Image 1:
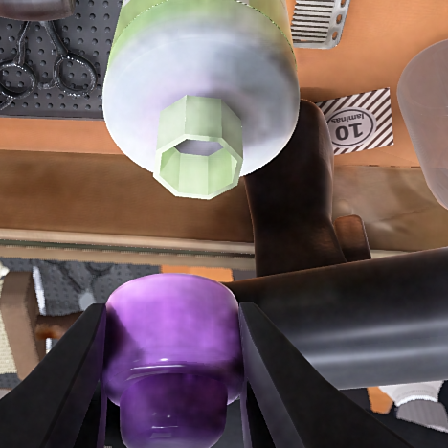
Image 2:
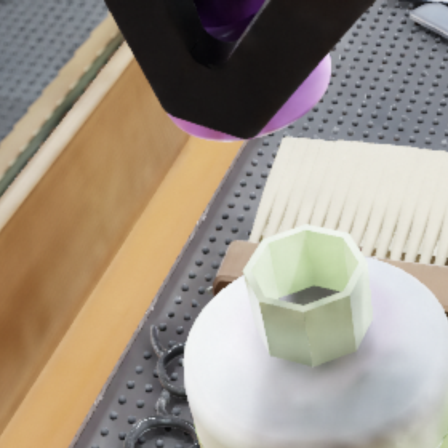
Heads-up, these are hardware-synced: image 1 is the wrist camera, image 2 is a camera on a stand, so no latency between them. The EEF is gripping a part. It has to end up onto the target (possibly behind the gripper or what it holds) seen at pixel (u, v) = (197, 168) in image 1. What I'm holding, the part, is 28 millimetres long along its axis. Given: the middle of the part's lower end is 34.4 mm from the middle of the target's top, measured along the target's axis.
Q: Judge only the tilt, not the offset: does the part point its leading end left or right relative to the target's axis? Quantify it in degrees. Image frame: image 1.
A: 5° left

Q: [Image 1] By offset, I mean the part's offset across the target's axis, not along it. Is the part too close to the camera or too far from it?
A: Too far

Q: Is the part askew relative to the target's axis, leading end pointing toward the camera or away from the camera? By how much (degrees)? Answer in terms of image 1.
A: 4° toward

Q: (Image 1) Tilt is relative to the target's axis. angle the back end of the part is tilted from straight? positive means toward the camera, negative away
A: -4°

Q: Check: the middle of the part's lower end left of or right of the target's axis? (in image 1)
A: Left

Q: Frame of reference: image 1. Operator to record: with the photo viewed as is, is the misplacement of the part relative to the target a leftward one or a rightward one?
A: Leftward
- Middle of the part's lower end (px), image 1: [171, 306]
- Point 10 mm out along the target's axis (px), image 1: [196, 198]
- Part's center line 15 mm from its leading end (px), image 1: [173, 376]
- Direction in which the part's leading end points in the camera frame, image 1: [-0.01, -0.74, 0.67]
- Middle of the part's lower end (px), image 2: [248, 87]
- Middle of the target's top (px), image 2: [304, 265]
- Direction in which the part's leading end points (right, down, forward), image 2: [0.20, 0.66, 0.73]
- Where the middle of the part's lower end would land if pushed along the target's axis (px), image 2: [276, 244]
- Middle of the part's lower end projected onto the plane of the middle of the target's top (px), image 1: [179, 188]

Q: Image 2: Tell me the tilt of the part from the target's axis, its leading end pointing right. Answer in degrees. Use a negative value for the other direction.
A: 6

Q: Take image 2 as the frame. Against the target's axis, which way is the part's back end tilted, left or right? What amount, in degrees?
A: 6° left

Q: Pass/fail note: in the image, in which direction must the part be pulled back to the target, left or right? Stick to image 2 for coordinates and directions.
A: Right
